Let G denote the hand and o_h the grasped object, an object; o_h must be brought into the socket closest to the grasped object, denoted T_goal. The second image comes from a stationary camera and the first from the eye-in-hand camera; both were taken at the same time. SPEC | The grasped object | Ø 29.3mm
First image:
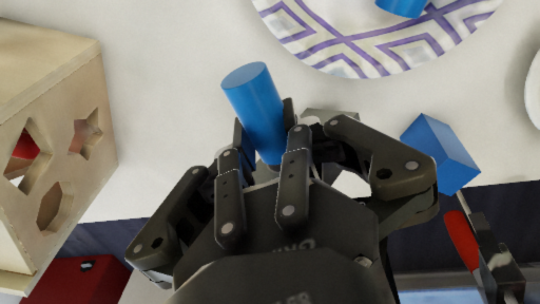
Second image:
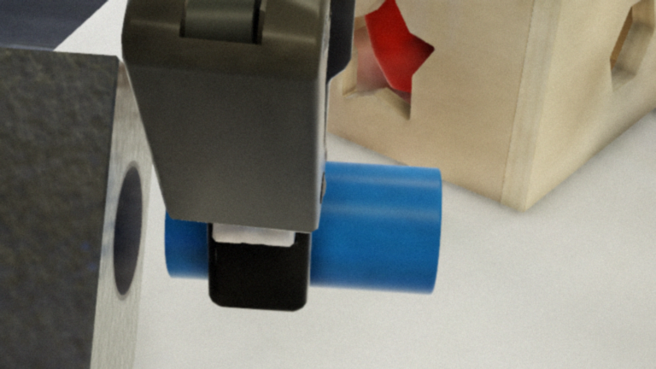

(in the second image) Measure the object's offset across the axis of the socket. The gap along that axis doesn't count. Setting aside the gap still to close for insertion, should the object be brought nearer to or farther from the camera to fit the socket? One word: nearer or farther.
farther
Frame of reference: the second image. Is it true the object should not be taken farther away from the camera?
No
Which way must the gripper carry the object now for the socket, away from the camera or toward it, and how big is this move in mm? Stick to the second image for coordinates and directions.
Away from the camera, 2.3 mm.
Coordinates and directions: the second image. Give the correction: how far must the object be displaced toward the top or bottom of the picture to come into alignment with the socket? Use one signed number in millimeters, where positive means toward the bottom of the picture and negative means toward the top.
+4.5 mm
